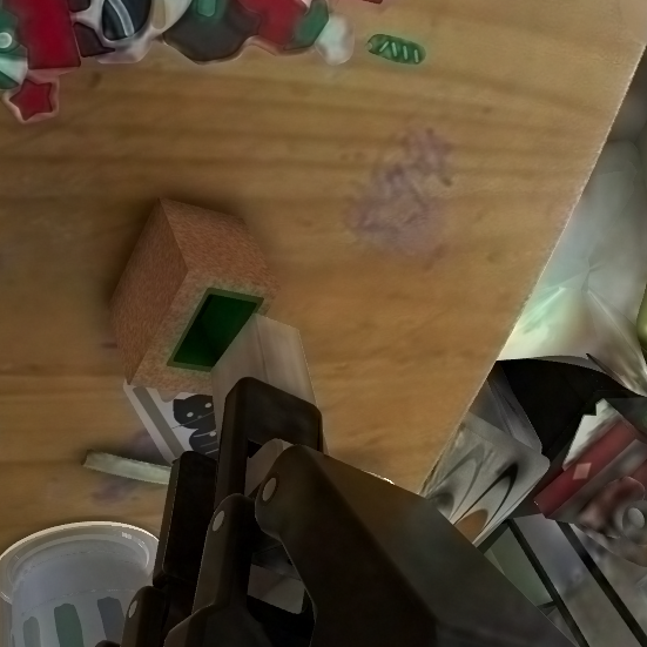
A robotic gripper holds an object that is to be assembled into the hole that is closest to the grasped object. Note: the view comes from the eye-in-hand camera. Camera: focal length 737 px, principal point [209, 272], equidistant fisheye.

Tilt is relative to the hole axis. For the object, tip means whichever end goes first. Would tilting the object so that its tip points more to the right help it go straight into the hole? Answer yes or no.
no
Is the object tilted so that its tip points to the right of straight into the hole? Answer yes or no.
yes
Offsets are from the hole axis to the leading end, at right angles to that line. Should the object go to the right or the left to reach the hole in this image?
The left
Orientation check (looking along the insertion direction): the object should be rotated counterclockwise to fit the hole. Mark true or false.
True
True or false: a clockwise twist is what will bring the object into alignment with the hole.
False
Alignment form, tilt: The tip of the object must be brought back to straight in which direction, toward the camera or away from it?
The tip must be brought back 5° toward the camera.
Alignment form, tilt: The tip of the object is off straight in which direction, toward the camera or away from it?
The tip is off straight by 5° away from the camera.
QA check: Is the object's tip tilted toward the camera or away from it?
The tip is tilted 5° away from the camera.
